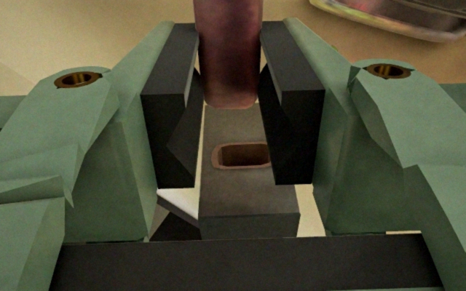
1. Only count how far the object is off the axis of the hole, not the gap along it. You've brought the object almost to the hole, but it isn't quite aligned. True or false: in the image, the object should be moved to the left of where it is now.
False
